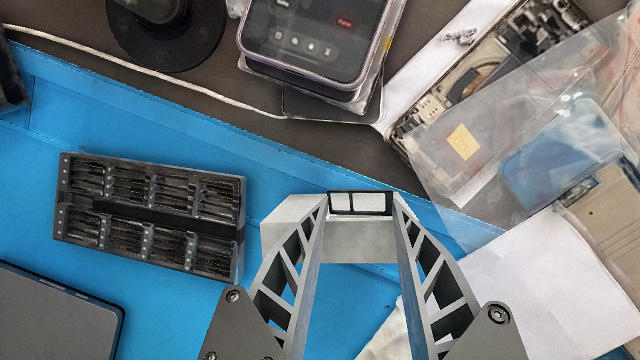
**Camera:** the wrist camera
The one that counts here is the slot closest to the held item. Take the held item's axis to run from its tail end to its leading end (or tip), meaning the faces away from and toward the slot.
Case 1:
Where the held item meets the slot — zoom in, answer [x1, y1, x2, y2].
[300, 140, 460, 300]
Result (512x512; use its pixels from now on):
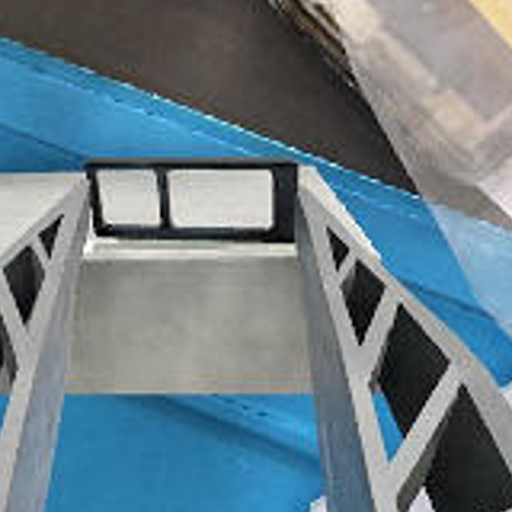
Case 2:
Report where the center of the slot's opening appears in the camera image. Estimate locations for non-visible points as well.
(197, 244)
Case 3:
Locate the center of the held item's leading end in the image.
(195, 239)
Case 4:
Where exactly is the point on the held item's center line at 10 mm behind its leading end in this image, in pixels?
(193, 184)
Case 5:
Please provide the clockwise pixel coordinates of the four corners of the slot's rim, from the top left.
(94, 241), (301, 237), (306, 247), (91, 251)
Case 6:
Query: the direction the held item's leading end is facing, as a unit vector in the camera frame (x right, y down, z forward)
[0.10, 0.87, 0.49]
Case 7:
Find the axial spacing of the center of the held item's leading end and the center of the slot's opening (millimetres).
5.7 mm
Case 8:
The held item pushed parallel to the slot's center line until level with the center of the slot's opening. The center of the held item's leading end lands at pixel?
(196, 276)
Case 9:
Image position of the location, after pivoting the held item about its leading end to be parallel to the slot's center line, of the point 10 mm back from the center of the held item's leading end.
(193, 174)
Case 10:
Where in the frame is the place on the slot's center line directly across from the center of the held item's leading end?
(196, 212)
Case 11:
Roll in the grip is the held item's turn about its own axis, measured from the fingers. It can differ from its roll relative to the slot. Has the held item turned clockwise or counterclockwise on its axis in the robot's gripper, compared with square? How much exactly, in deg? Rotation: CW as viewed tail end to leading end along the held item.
clockwise, 1.9°
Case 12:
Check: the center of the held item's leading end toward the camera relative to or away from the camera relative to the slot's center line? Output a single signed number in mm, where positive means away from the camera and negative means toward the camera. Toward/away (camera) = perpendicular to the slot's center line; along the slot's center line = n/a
-18.1
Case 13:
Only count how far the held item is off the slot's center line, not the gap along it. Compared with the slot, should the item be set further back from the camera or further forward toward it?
Further back
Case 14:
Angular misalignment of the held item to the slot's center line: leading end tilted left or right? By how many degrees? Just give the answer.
right, 0.3°
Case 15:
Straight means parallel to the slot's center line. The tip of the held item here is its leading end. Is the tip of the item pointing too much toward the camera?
No
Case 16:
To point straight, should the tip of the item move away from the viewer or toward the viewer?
toward
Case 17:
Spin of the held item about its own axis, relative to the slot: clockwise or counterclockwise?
clockwise
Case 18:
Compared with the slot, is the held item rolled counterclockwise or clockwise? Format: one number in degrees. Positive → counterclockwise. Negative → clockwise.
-4.1
